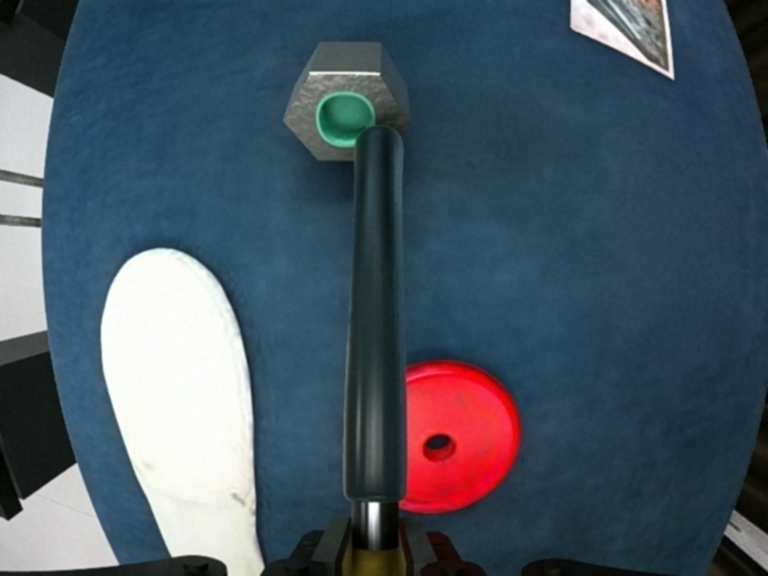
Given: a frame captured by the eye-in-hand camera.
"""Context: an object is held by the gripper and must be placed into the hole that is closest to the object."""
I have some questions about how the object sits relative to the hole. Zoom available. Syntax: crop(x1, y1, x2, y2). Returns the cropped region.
crop(200, 20, 500, 320)
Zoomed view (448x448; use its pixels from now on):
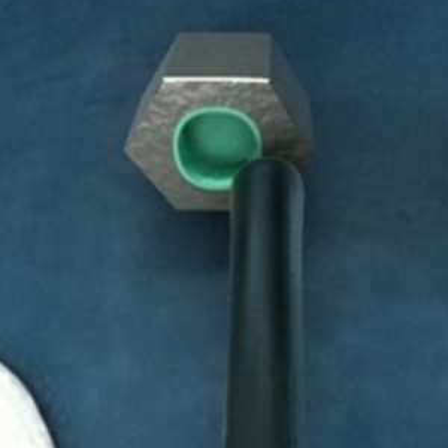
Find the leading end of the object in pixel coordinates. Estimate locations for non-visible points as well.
(267, 185)
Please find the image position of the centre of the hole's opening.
(217, 150)
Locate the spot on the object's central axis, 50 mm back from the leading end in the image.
(265, 330)
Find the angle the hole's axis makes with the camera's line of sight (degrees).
36°
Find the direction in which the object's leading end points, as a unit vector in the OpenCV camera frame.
[0.00, -0.89, 0.46]
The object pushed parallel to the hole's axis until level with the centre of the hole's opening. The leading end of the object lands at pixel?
(267, 176)
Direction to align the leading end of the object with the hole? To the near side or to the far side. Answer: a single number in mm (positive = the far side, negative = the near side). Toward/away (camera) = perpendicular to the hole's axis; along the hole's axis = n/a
-8.0
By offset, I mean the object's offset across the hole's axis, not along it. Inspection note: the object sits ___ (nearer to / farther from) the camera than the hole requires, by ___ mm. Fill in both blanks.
Farther from, 8.0 mm
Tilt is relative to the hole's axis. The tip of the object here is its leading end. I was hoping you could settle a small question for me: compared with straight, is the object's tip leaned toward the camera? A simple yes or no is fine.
Yes
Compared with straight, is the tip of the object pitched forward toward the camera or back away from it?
The tip is pitched forward toward the camera.
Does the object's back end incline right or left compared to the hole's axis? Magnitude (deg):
0°
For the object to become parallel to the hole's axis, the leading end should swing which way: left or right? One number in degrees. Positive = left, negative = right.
0
